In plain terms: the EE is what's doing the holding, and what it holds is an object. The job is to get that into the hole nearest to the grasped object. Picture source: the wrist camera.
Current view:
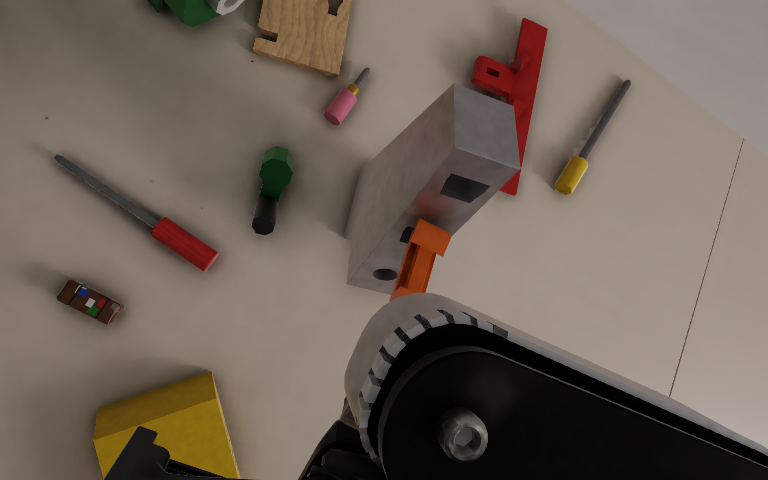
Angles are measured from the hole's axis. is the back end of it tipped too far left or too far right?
left
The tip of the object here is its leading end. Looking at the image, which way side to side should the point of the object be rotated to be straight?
Left
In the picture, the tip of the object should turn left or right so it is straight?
left
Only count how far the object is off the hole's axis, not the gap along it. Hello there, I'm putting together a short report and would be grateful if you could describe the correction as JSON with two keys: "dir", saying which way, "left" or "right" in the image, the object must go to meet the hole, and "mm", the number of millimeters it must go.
{"dir": "left", "mm": 6}
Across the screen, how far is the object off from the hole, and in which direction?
6 mm to the right
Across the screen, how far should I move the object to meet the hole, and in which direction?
6 mm to the left
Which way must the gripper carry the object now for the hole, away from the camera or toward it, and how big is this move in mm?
Away from the camera, 13 mm.
